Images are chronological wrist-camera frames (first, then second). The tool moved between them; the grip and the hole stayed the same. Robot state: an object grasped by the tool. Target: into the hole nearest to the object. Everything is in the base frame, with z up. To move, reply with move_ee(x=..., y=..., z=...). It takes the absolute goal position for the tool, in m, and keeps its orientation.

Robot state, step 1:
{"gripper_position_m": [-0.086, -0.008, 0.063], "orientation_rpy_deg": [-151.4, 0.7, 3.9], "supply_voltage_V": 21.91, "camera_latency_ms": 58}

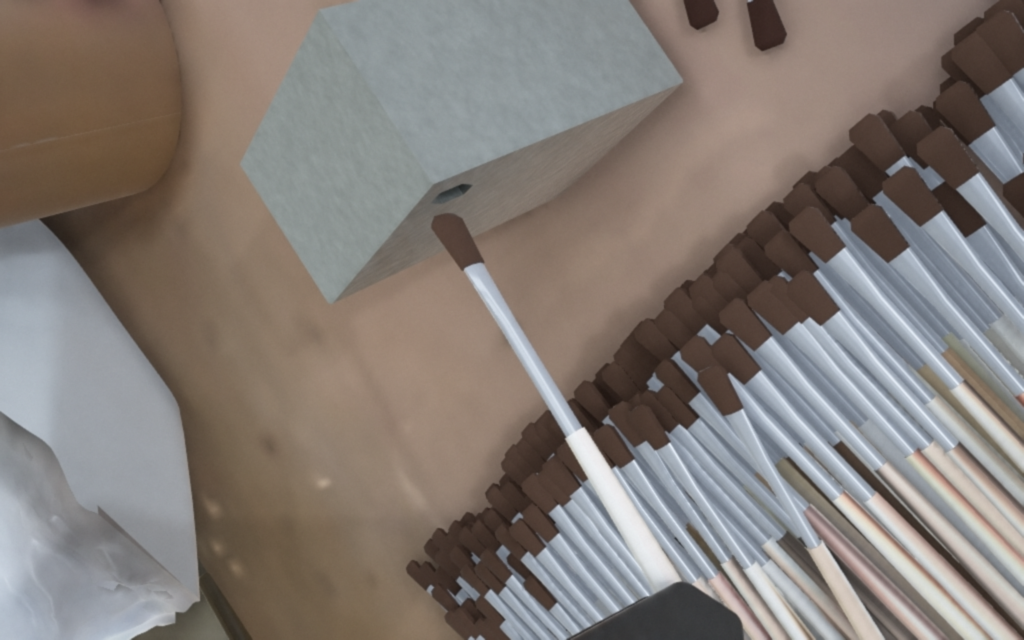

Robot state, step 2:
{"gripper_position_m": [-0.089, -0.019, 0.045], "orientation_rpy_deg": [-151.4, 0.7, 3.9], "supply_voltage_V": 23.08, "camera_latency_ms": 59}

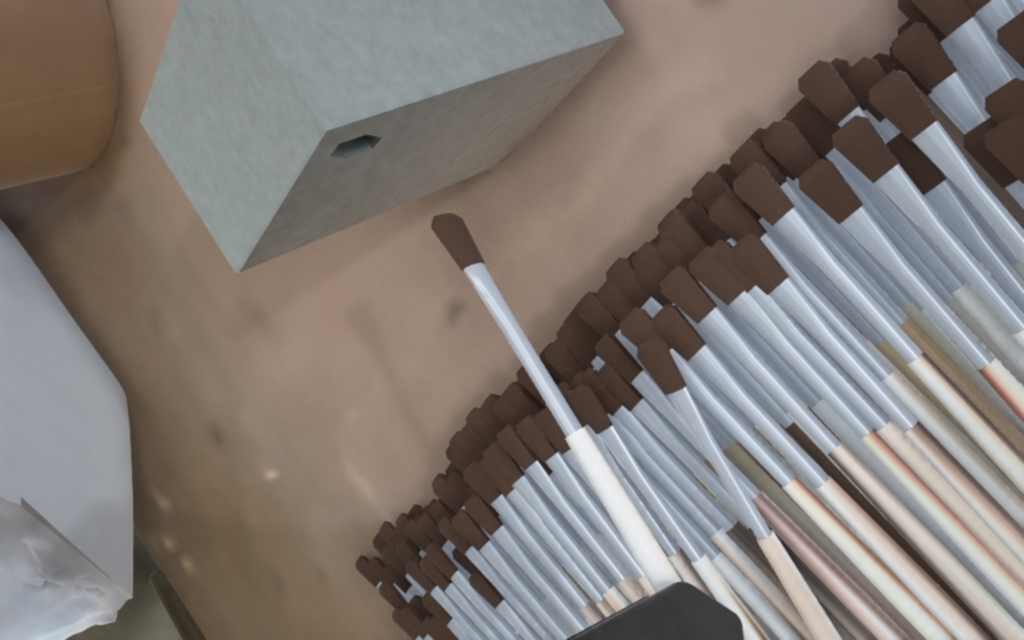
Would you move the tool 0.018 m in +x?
move_ee(x=-0.071, y=-0.019, z=0.045)

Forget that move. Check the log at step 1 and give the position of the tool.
[-0.086, -0.008, 0.063]
